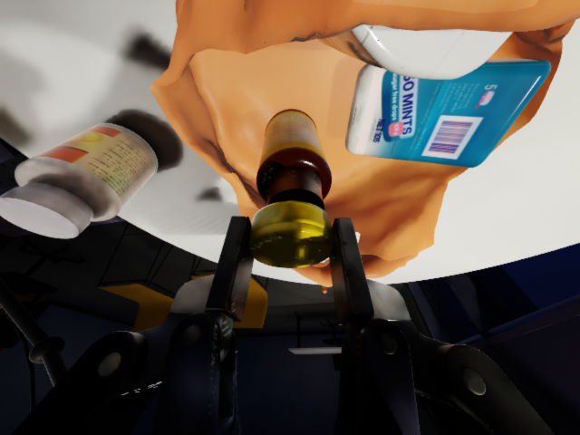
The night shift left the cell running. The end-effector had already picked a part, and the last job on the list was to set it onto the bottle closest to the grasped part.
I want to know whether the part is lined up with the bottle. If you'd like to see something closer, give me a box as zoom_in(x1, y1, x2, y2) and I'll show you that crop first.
zoom_in(220, 150, 360, 290)
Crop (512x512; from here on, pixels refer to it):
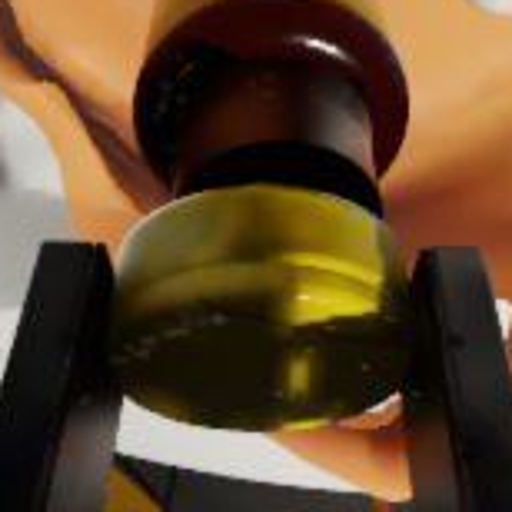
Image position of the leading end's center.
(259, 279)
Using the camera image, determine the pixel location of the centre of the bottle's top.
(276, 225)
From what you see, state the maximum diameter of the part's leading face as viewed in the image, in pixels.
288
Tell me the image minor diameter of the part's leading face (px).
162
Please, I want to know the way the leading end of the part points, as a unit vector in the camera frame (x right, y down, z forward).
[-0.01, -0.80, 0.60]
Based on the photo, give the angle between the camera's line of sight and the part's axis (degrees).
56
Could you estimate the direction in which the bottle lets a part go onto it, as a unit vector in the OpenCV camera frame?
[-0.02, -0.73, 0.69]
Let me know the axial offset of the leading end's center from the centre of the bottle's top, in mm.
12
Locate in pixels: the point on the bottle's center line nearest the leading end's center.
(280, 285)
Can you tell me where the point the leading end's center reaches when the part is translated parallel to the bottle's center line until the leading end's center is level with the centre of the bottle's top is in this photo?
(257, 219)
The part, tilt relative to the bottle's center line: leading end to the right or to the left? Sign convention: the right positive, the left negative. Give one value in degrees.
1
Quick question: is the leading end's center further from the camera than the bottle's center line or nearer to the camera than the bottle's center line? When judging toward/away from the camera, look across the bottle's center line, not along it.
Nearer
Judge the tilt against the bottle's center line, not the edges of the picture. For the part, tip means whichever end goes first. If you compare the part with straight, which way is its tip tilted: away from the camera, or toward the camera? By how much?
Toward the camera, 7 degrees
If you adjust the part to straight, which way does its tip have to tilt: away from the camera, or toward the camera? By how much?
Away from the camera, 7 degrees
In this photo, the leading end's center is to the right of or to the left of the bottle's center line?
Left
